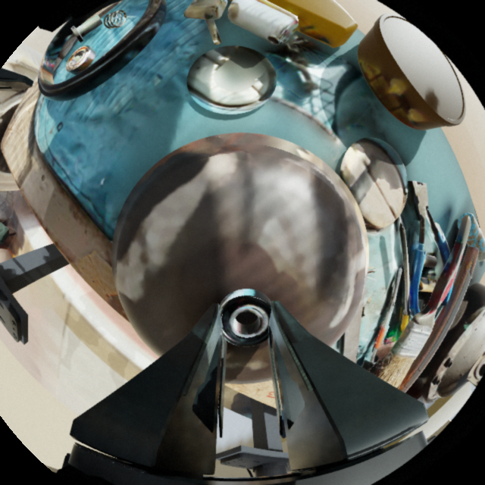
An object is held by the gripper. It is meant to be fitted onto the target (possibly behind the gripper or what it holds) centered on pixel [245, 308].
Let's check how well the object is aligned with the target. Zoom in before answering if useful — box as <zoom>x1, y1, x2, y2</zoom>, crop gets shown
<zoom>50, 150, 350, 450</zoom>
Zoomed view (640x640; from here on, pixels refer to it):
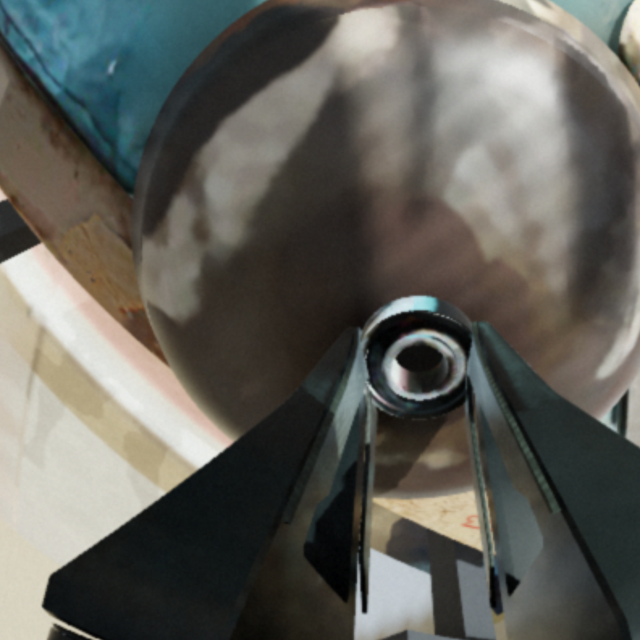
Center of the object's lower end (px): [418, 350]
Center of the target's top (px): [417, 337]
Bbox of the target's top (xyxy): [260, 179, 568, 448]
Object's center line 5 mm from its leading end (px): [419, 360]
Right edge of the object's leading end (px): [478, 345]
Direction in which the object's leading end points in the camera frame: [-0.01, -0.14, 0.99]
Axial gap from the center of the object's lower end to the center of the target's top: 3.6 mm
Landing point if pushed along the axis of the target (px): [417, 342]
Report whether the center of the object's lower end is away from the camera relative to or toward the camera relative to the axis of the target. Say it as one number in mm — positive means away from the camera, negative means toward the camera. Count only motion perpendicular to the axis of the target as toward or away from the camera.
1.4
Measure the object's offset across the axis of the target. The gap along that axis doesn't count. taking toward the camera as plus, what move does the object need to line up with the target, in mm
+1.4 mm
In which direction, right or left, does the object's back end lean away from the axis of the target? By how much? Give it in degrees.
0.3° left
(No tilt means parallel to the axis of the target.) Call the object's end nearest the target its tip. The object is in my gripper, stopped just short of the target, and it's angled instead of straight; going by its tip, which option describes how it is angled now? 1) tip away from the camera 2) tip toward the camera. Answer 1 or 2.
1
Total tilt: 5.0°
